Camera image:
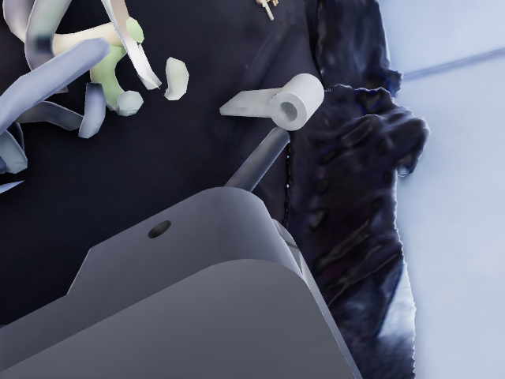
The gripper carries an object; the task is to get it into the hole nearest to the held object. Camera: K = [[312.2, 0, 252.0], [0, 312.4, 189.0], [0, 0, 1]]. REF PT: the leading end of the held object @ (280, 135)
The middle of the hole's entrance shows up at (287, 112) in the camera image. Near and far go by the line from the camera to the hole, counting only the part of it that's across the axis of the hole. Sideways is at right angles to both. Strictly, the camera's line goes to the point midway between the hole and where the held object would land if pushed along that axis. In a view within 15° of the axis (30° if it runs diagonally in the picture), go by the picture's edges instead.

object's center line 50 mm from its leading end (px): (239, 185)
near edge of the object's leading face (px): (286, 129)
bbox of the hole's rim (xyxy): [277, 102, 297, 121]
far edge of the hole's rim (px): (281, 118)
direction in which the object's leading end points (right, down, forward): [0.46, -0.61, 0.64]
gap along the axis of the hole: 13.3 mm
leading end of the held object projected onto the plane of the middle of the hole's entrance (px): (289, 125)

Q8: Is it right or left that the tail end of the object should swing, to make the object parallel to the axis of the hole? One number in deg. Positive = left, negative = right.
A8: 1

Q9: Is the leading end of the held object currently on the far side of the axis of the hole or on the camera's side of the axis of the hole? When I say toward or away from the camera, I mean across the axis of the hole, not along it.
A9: far side

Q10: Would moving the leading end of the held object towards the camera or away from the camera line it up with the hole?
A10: towards
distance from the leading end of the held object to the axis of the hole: 9.2 mm
